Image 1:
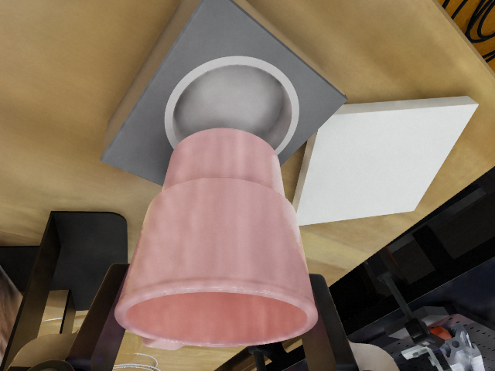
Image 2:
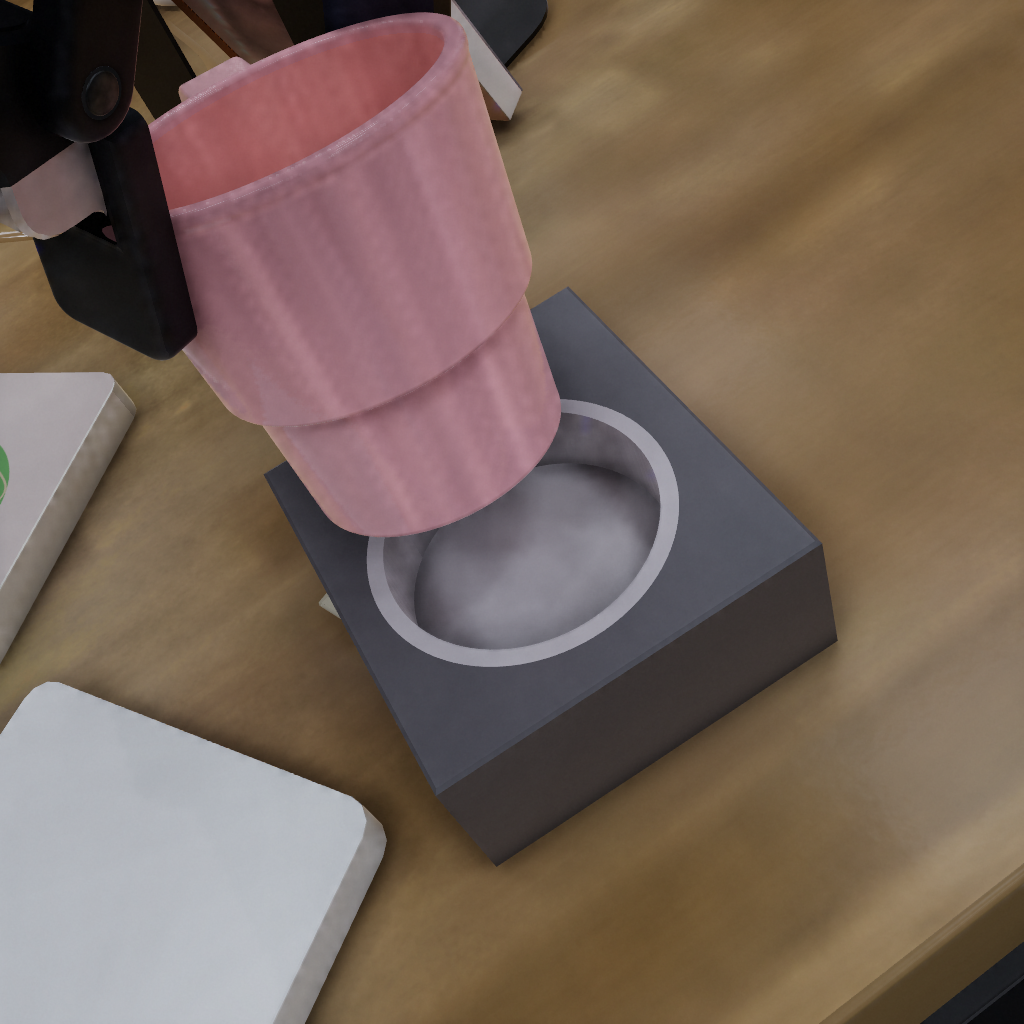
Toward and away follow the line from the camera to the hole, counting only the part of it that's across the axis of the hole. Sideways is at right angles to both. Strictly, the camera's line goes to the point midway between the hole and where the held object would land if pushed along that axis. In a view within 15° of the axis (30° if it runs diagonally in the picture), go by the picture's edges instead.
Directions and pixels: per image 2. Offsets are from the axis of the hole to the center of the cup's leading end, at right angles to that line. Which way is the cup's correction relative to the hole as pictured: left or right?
Right
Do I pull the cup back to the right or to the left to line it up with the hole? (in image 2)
right
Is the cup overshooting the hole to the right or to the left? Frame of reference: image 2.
left
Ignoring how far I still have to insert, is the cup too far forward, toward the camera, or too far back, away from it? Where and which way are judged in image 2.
It's too far back.
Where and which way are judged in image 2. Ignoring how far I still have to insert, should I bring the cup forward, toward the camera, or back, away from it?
I should bring it forward.
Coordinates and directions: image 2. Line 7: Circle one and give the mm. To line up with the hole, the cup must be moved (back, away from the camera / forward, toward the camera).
Forward, toward the camera, 14.4 mm
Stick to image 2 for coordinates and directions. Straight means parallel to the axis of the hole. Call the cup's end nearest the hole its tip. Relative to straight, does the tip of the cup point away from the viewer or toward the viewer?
toward
